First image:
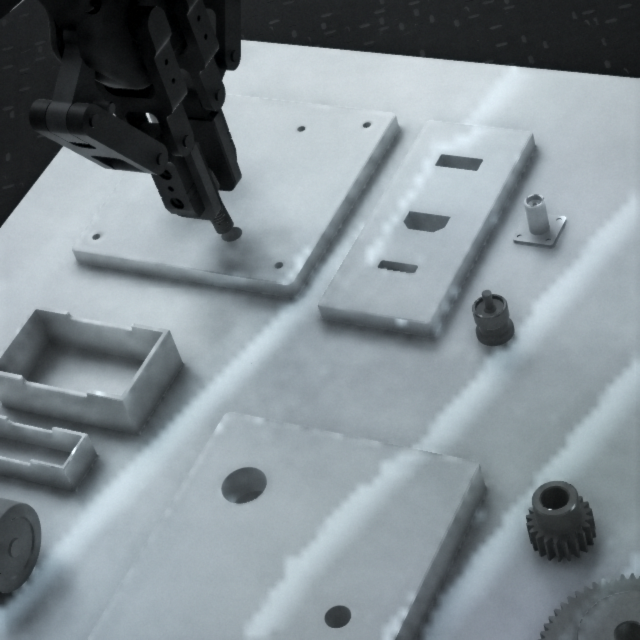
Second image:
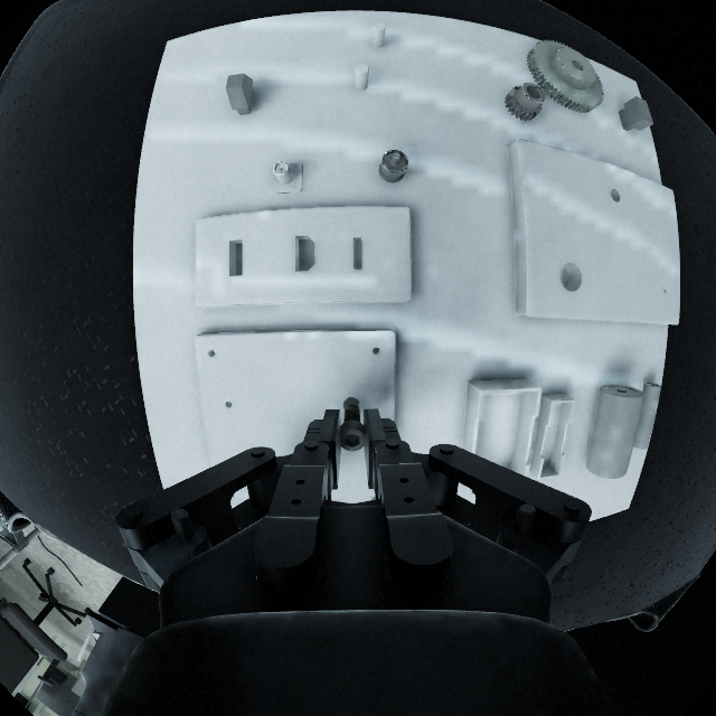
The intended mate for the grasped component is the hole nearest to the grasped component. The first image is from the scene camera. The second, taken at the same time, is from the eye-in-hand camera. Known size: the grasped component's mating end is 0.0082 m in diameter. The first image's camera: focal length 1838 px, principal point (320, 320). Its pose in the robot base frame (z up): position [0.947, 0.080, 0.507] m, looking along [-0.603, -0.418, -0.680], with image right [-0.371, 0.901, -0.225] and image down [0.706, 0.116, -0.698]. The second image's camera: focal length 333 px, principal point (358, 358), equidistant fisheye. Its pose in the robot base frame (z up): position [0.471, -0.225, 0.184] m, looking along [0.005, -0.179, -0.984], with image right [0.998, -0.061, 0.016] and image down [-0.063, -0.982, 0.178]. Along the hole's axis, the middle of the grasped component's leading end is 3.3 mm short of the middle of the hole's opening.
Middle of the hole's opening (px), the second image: (351, 405)
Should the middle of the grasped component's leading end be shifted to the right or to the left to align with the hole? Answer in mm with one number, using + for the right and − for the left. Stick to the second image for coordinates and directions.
0
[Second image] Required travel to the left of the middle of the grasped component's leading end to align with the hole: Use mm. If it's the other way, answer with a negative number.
0
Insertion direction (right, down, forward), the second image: [-0.02, -0.18, 0.98]
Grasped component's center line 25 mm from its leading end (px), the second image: (352, 436)
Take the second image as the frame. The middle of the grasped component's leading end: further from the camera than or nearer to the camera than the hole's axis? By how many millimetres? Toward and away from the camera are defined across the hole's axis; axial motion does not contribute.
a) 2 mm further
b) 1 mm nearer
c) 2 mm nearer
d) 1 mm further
a
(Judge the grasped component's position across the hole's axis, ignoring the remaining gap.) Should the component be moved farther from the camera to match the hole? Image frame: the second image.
No
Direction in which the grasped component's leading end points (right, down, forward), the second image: [-0.02, -0.34, 0.94]
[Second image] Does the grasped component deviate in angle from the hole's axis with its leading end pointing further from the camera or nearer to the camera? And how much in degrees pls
Nearer, 9.8°
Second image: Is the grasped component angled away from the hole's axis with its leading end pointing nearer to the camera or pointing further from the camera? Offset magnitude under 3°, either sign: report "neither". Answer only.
Nearer
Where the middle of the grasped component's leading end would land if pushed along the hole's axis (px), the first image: (227, 233)
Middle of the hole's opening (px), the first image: (231, 234)
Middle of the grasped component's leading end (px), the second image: (352, 410)
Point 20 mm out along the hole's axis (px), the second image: (351, 418)
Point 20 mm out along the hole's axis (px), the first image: (219, 198)
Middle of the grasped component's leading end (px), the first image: (225, 228)
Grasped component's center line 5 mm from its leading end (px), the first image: (220, 219)
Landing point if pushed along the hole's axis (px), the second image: (352, 408)
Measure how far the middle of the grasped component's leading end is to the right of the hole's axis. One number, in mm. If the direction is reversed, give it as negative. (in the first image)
-2
